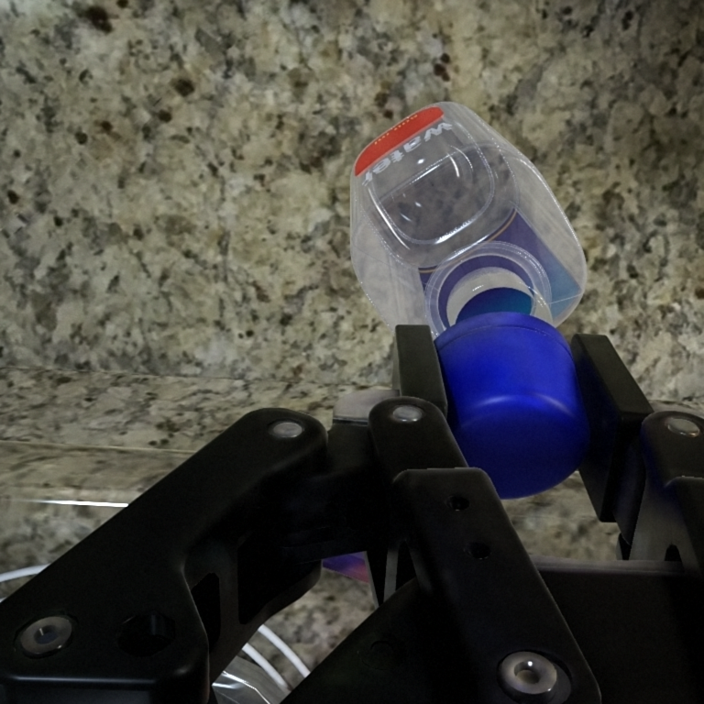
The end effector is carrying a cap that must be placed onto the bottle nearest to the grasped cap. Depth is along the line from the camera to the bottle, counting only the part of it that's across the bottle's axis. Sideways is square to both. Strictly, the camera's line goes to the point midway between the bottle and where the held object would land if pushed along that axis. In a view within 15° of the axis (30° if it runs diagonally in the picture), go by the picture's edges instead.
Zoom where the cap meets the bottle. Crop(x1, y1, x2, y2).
crop(300, 190, 590, 480)
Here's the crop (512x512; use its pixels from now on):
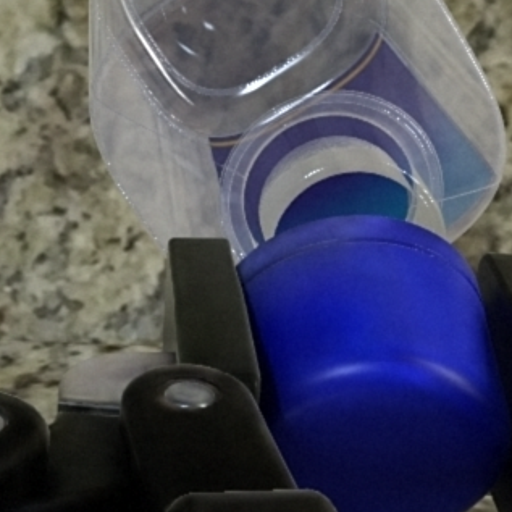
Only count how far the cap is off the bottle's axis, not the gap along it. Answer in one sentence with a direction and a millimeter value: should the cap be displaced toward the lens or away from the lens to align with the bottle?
It should be displaced 4.6 mm away from the lens.
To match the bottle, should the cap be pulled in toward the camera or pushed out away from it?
Pushed out
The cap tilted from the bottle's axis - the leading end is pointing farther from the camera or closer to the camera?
Closer
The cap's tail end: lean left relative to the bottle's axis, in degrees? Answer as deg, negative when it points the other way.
9
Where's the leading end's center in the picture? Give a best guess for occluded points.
[344, 314]
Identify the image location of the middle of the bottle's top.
[352, 248]
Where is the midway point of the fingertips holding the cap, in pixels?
[337, 318]
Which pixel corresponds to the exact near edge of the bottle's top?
[317, 166]
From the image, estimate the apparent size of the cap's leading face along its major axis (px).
267 px
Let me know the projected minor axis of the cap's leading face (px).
189 px
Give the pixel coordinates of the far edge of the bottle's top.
[385, 326]
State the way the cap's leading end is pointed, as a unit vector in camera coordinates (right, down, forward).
[0.01, -0.67, 0.74]
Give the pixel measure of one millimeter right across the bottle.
7.5
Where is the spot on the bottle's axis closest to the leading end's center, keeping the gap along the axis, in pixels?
[391, 334]
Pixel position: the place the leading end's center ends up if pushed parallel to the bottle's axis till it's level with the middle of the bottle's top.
[311, 231]
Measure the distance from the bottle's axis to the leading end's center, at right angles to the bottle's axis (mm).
6.2 mm
